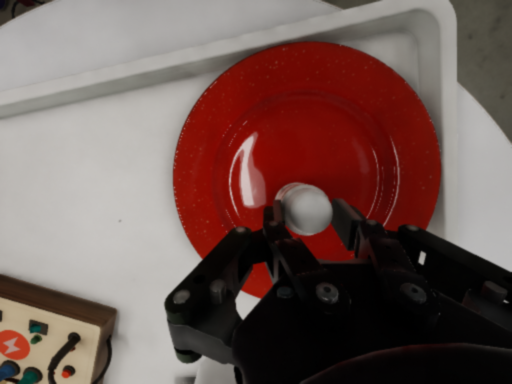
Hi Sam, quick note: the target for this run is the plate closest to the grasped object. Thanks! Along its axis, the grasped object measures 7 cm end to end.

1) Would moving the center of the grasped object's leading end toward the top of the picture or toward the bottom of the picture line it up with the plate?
up

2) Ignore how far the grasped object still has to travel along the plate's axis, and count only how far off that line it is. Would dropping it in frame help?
No

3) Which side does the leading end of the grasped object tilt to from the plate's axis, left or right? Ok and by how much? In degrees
0°

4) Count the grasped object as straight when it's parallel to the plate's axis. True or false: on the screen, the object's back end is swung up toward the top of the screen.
True

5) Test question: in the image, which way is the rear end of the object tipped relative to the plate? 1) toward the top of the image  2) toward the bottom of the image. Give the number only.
1

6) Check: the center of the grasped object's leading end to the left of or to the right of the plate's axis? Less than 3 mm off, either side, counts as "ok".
left

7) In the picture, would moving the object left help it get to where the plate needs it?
No

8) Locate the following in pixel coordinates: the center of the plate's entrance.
(300, 182)

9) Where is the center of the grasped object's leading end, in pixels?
(296, 205)

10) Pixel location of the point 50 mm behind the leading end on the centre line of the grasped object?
(306, 210)

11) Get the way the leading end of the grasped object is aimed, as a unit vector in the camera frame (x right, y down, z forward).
[0.04, -0.01, 1.00]

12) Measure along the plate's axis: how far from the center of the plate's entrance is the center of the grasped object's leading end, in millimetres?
Unclear from nearly end-on: probably 0 to 16 mm. A look from the side would help.

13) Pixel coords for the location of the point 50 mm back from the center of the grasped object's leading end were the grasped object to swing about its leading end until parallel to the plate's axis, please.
(306, 222)

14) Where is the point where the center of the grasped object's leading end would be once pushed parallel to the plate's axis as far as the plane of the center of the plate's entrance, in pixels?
(295, 203)
